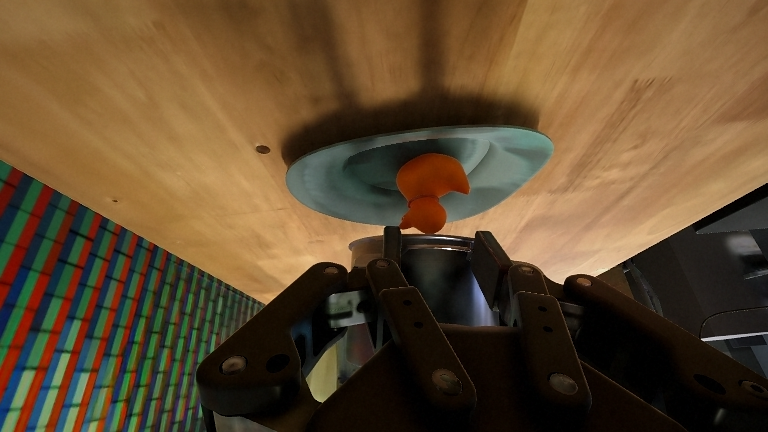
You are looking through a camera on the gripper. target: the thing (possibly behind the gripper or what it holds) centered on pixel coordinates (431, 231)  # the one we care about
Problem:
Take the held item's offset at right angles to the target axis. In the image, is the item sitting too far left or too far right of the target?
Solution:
Left
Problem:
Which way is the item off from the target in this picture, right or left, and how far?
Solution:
Left, 7.4 mm
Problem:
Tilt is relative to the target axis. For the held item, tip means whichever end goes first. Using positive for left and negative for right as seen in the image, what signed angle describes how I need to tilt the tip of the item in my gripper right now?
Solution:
9°
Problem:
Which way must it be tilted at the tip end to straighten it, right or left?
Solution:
left
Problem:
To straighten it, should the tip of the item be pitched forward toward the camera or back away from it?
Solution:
The tip should be pitched back away from the camera.
